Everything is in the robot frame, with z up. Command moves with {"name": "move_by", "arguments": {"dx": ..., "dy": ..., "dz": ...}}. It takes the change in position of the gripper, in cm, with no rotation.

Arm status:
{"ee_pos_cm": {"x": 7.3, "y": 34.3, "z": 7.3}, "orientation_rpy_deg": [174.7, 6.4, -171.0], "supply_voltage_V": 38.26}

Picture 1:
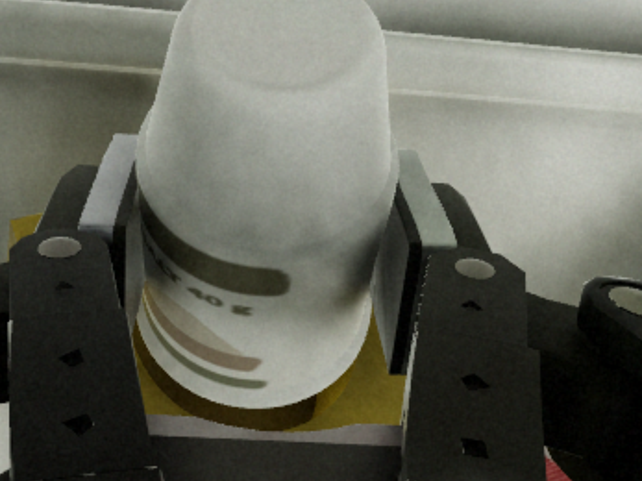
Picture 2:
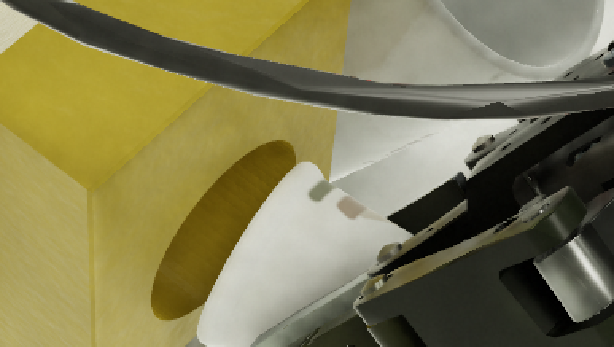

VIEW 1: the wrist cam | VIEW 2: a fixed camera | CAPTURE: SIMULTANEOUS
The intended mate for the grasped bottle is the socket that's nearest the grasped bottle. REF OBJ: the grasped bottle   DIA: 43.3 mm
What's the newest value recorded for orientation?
[174.7, 6.4, -171.0]
